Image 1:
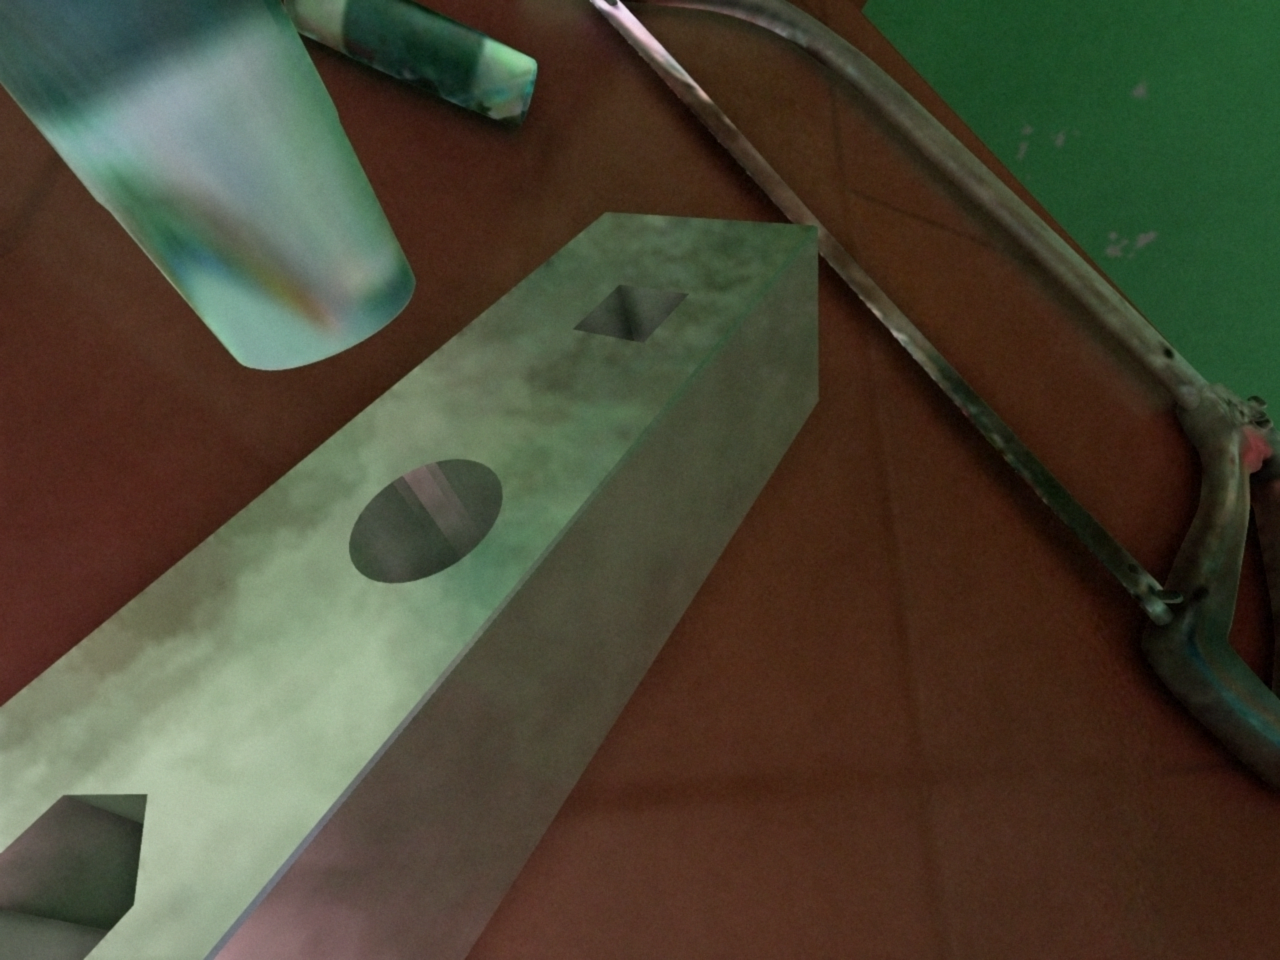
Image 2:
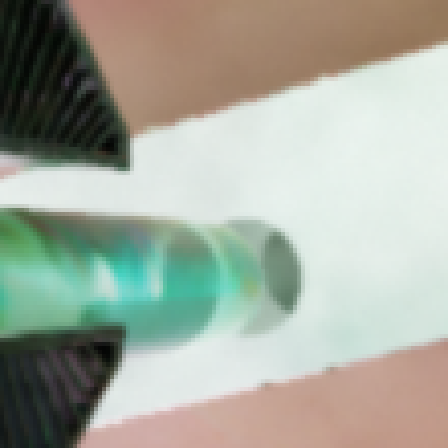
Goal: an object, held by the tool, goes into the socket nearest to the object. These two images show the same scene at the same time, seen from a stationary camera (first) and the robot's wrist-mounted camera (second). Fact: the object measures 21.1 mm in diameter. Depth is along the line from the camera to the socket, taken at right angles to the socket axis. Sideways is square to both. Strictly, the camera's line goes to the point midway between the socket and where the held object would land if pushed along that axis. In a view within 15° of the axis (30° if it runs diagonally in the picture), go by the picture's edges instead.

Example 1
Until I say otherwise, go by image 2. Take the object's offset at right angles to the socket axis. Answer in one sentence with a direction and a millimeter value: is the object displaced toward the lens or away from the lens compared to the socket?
It is displaced 3.9 mm toward the lens.
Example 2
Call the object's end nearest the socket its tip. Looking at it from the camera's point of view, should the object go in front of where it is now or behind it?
behind
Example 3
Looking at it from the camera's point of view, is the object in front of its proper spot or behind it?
front
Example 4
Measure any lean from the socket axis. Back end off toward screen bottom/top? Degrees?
Toward screen top, 2.6°
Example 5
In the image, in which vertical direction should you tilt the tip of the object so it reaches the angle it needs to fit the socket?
Up
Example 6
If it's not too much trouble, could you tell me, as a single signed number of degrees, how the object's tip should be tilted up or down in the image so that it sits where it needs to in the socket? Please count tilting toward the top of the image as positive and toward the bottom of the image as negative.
+2.6°
